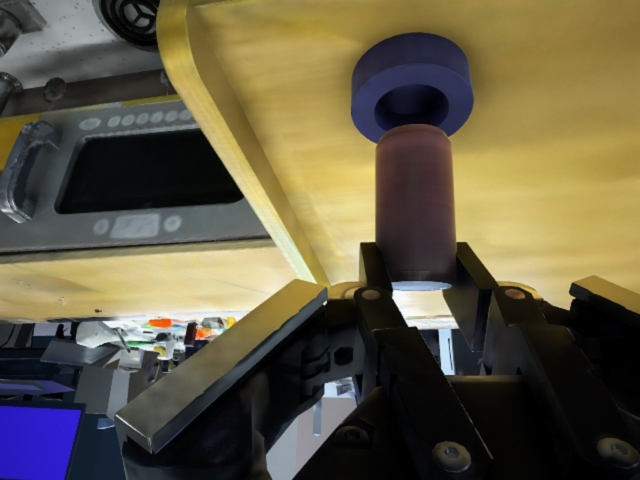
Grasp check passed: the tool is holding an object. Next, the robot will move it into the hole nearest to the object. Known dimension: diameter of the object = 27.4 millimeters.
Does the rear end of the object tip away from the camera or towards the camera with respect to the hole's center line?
Away

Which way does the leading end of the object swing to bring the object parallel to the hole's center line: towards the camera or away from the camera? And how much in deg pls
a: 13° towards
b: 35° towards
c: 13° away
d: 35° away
c

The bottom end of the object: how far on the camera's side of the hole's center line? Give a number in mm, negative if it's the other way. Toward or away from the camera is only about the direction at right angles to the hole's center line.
3.0

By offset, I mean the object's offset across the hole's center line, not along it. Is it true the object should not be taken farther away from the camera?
No

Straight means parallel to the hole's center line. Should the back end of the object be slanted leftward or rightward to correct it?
It should be slanted rightward.

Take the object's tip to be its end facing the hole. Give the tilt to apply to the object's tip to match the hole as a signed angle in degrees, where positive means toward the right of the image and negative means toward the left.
-2°
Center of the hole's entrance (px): [411, 111]
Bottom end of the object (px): [412, 139]
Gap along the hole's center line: 15.9 mm
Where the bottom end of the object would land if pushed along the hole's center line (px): [410, 106]
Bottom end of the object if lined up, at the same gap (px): [413, 144]
